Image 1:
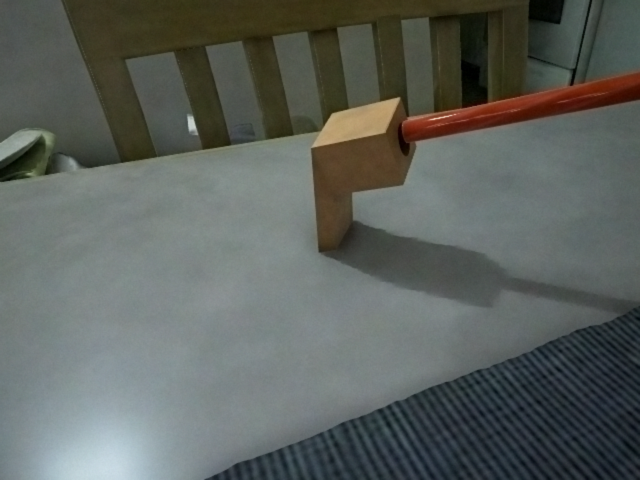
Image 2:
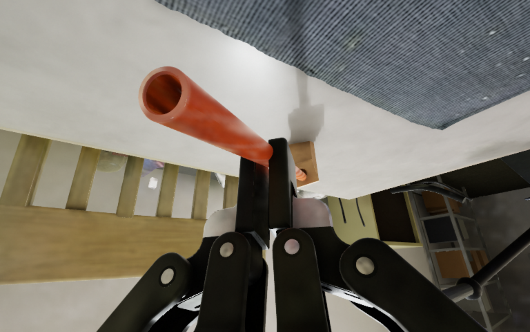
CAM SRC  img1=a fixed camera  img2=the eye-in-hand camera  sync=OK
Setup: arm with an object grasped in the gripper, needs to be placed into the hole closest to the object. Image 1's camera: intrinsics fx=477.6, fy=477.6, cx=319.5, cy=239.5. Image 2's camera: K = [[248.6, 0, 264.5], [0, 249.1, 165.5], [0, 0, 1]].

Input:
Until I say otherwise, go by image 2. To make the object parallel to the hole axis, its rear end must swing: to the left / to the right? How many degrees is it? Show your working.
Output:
Leading end at (302, 176)
50 mm back along its center line: (296, 173)
If it were straight, that would be at (298, 173)
The difference has a component of 1.4 px to the left
At about 1.2 px/mm, that's 1.4 / 1.2 = 1.2 mm
Its rear end leans asin(1.2 / 50) = 1° that way, so its leading end points to the right
Answer: Right, 1 deg
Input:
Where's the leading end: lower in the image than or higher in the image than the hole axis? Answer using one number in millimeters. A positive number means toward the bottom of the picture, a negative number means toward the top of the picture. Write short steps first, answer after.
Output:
Leading end at (302, 176), hole at (300, 173)
Gap along the axis ≈ 1.8 mm
Pushed straight in, it lands at (302, 176)
Its miss has a component of 3.0 px toward the bottom of the picture
Scale that way ≈ 0.96 px/mm
Offset = 3.0 / 0.96 = 3.1 mm
Answer: +3.1
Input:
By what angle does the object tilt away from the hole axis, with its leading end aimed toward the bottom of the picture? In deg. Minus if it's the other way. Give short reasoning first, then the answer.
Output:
Leading end at (302, 176)
50 mm back along its center line: (296, 173)
If it were straight, that would be at (298, 173)
The difference has a component of 0.5 px toward the top of the picture
At about 1.2 px/mm, that's 0.5 / 1.2 = 0.4 mm
Its rear end leans asin(0.4 / 50) = 0° that way
Answer: 0
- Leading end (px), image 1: (405, 132)
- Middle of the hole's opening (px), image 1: (404, 139)
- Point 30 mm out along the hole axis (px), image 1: (481, 124)
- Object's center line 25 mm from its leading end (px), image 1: (470, 119)
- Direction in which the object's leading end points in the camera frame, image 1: [-0.88, 0.08, 0.47]
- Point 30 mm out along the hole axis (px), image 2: (297, 171)
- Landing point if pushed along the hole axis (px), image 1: (400, 133)
